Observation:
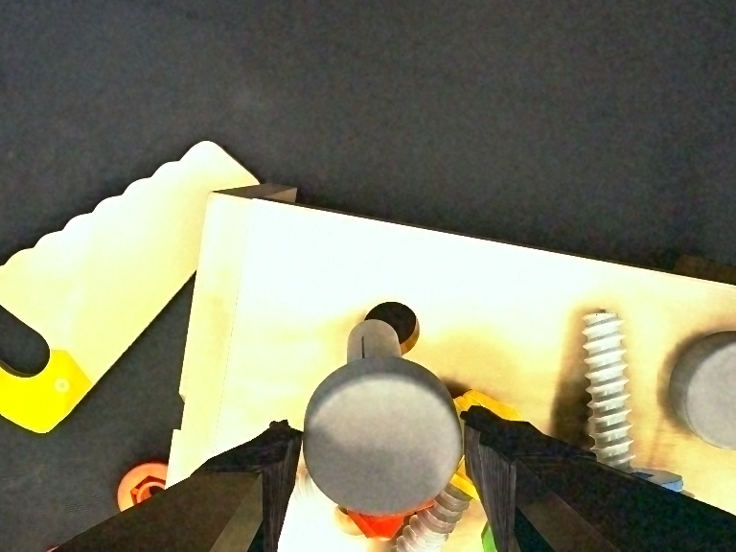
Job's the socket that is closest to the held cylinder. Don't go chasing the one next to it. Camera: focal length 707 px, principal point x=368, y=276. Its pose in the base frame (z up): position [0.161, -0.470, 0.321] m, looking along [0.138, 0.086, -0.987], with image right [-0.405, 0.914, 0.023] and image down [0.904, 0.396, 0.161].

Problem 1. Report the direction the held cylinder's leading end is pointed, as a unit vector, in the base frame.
[-0.13, -0.07, -0.99]

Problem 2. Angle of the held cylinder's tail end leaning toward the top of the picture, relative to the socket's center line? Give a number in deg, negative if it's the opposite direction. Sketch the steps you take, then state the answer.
Leading end at x=372, y=342
50 mm back along its center line: x=381, y=437
If it were straight, that would be at x=380, y=405
The difference has a component of 33.6 px toward the bottom of the picture
At about 4.65 px/mm, that's 33.6 / 4.65 = 7.2 mm
Its tail end leans asin(7.2 / 50) = 8° that way, so its leading end points toward the top of the picture
Answer: -8

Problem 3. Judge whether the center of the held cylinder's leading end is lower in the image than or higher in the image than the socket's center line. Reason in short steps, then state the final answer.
Leading end at x=372, y=342, socket at x=391, y=329
Gap along the axis ≈ 6.1 mm
Pushed straight in, it lands at x=372, y=337
Its miss has a component of 7.5 px toward the bottom of the picture
Scale that way ≈ 3.45 px/mm
Offset = 7.5 / 3.45 = 2.2 mm
Answer: Lower

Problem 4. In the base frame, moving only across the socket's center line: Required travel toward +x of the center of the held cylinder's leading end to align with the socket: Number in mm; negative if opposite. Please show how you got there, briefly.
Move to the right ≈ 5.4 mm, along [-0.40, 0.91, 0.00]
Move toward the bottom of the picture ≈ -2.2 mm, along [0.91, 0.40, 0.00]
x: 5.4 × -0.4 + -2.2 × 0.91 = -4.2 mm
Answer: -4.2

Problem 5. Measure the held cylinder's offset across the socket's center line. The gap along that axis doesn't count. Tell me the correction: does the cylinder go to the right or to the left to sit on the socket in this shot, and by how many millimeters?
To the right, 5.4 millimeters

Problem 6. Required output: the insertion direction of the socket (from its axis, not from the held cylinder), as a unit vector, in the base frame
[0.00, 0.00, -1.00]

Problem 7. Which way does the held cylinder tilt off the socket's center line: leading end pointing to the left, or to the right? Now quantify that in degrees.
0°

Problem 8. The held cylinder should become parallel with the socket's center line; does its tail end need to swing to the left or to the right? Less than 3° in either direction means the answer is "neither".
neither
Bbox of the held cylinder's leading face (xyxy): [347, 318, 398, 366]
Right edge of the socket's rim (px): x=420, y=329
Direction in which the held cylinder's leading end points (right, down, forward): [-0.03, -0.30, 0.95]
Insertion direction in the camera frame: [-0.02, -0.16, 0.99]
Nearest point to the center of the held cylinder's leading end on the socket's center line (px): x=392, y=334
